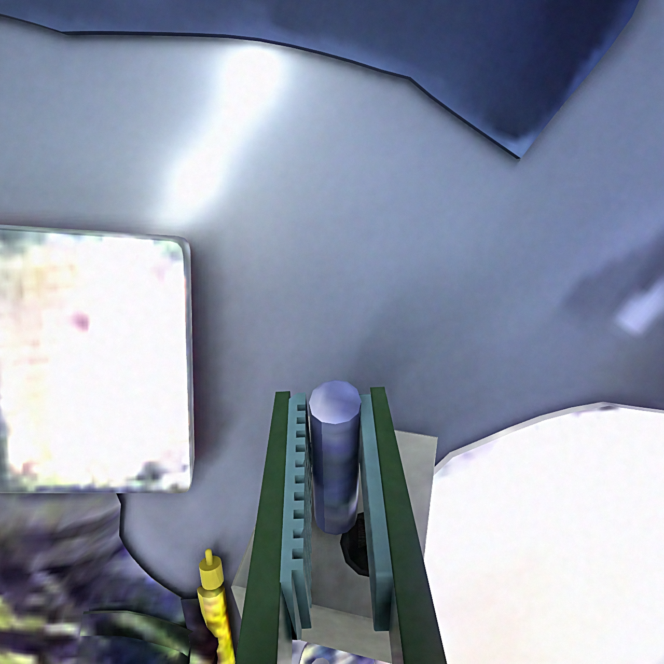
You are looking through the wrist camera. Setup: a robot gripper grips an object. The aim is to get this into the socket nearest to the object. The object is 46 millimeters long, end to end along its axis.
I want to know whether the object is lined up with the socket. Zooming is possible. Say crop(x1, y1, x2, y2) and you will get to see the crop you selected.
crop(240, 400, 460, 620)
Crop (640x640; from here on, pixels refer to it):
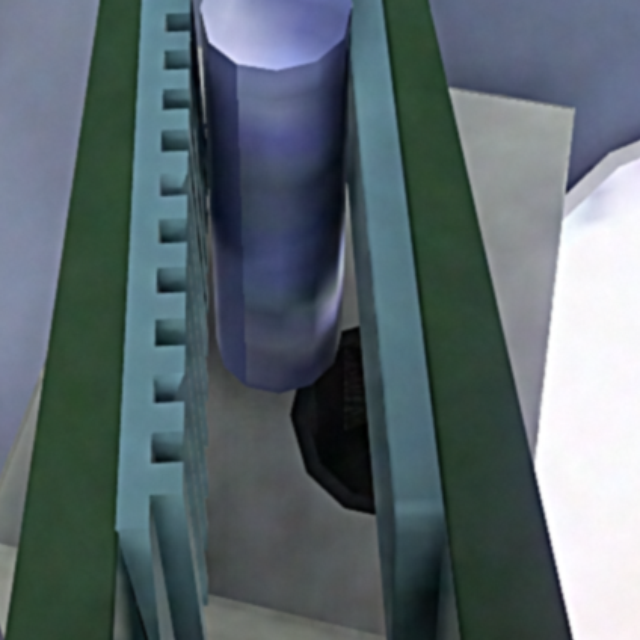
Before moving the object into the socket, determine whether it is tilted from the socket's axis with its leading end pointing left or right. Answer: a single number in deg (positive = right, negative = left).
-1
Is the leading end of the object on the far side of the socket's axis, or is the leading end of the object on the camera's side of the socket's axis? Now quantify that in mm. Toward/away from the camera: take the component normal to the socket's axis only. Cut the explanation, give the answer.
0.5 mm to the camera's side
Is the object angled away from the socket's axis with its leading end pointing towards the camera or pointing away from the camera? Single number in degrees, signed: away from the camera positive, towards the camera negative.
-4
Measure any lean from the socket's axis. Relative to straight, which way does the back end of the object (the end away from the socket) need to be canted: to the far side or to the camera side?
Camera side
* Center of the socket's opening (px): (388, 414)
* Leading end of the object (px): (279, 341)
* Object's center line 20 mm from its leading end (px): (276, 205)
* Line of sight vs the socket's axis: 29°
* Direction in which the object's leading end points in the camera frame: [0.02, 0.81, 0.58]
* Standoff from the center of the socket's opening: 14.4 mm
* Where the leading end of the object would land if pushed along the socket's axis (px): (282, 417)
